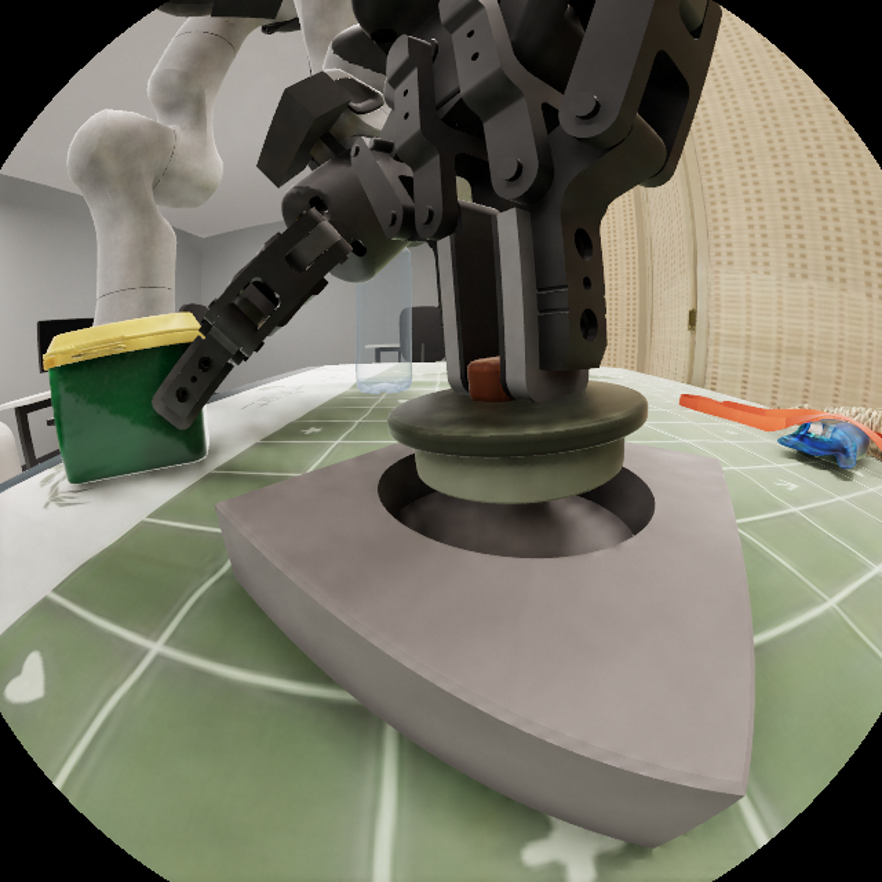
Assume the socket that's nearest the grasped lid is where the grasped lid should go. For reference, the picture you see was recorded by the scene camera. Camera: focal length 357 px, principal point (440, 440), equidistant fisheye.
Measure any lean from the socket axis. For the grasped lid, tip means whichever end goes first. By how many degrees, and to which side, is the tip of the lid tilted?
6.4° to the right
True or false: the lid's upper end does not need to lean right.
false
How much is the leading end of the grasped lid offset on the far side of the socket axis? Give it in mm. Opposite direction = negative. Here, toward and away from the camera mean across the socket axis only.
5.3
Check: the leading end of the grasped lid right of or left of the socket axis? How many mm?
Right, 0.2 mm
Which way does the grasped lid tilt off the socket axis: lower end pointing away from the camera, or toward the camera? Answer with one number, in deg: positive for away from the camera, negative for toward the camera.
1.8
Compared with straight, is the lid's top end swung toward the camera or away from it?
The top end is swung toward the camera.
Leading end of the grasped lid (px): (520, 456)
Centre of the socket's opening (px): (517, 479)
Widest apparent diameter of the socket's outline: 278 px
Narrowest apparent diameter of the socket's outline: 116 px
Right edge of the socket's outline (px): (648, 486)
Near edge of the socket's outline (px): (510, 557)
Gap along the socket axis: 3.6 mm
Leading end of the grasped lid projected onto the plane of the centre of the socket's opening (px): (519, 470)
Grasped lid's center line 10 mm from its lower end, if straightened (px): (522, 415)
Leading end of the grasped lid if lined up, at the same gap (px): (518, 464)
